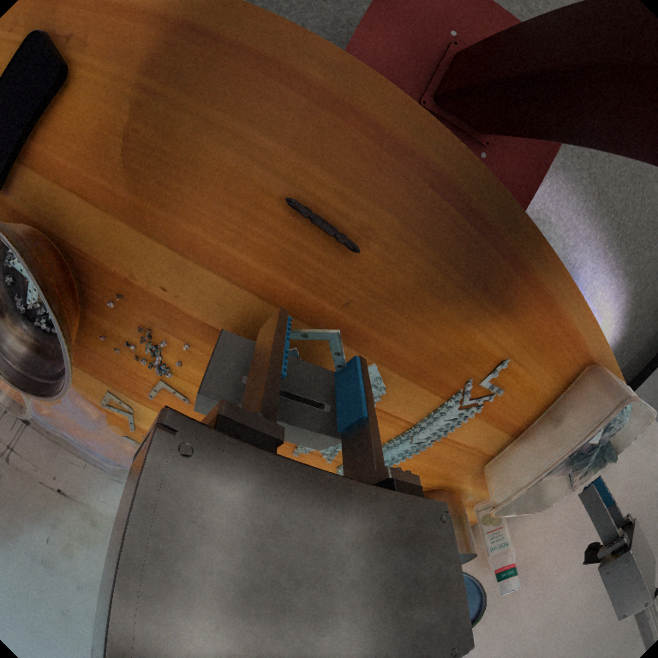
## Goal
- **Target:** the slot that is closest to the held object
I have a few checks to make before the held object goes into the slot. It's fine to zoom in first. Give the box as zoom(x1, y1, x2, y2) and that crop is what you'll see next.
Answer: zoom(200, 290, 370, 460)
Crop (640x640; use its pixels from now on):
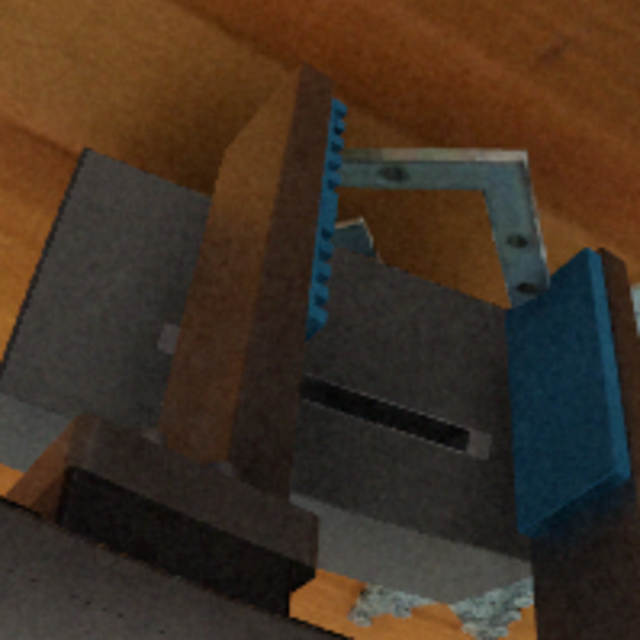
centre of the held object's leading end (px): [397, 246]
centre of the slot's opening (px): [330, 395]
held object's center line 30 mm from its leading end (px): [505, 170]
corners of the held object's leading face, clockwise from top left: [269, 173], [517, 302], [515, 312], [266, 183]
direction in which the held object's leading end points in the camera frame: [-0.59, 0.44, 0.68]
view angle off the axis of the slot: 26°
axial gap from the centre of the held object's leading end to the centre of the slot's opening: 20 mm
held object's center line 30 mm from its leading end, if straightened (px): [475, 163]
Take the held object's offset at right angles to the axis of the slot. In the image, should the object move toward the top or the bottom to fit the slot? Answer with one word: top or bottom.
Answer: bottom
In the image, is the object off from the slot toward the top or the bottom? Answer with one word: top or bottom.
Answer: top
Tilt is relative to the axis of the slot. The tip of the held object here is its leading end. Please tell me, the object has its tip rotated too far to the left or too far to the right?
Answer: Too far to the left.
